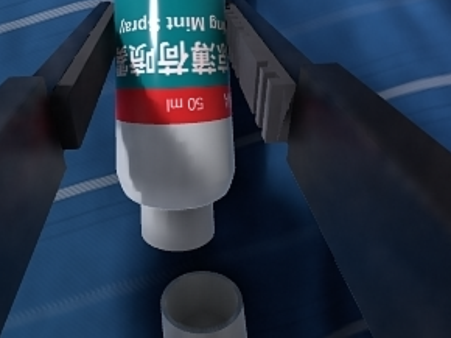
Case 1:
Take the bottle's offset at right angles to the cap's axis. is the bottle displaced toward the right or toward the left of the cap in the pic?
toward the left
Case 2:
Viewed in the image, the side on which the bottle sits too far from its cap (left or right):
Left
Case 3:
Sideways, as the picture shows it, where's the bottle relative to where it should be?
Too far left
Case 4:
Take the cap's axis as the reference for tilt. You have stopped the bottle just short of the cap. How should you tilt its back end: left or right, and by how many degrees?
Left, 4°
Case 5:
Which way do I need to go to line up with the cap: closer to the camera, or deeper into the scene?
Deeper into the scene.
